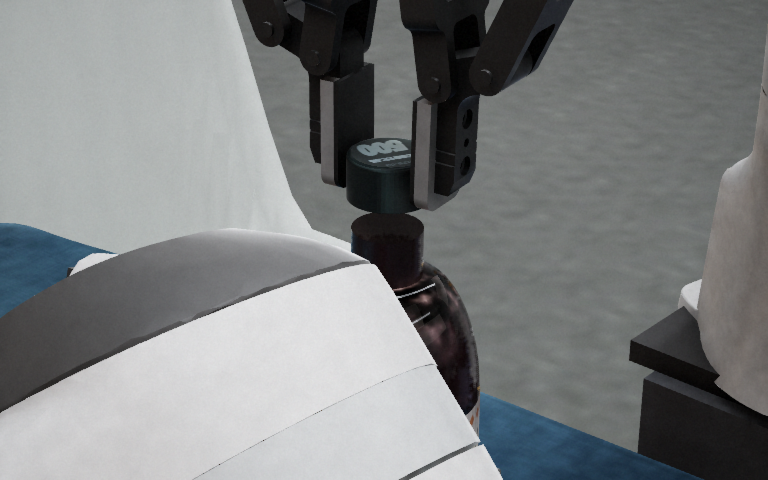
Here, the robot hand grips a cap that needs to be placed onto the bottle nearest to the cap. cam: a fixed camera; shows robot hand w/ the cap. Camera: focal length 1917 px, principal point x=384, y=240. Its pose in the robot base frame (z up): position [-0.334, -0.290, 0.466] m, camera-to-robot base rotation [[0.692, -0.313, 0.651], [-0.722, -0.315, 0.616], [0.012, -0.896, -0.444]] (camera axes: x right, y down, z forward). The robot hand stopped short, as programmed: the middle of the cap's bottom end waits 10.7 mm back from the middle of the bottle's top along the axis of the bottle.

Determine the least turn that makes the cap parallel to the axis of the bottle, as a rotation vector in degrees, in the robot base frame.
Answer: [1, -1, 0]
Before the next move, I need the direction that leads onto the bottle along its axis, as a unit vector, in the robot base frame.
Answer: [0.00, 0.00, -1.00]
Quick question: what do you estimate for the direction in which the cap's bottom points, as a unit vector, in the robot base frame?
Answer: [-0.02, -0.01, -1.00]
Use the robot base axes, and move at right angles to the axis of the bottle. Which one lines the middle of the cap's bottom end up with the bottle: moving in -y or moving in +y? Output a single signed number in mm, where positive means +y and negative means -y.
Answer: 0
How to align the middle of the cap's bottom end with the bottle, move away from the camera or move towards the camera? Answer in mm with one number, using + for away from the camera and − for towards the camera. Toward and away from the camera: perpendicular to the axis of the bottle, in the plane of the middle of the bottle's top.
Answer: -1
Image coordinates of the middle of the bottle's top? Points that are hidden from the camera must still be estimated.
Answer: x=387, y=227
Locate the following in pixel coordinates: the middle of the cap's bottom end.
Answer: x=389, y=196
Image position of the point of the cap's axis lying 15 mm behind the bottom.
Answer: x=389, y=154
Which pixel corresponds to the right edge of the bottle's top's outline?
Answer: x=424, y=227
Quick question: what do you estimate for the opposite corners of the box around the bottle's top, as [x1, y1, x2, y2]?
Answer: [351, 211, 424, 243]
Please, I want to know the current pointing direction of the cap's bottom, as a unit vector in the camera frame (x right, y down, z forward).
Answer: [-0.01, 0.91, 0.42]
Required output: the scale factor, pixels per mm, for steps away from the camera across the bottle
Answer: 1.3
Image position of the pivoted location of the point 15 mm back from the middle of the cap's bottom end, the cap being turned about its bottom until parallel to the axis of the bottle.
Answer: x=389, y=154
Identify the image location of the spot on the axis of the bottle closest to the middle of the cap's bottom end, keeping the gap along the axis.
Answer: x=387, y=197
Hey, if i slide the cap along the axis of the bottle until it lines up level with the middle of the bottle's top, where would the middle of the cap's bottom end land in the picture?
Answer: x=388, y=226
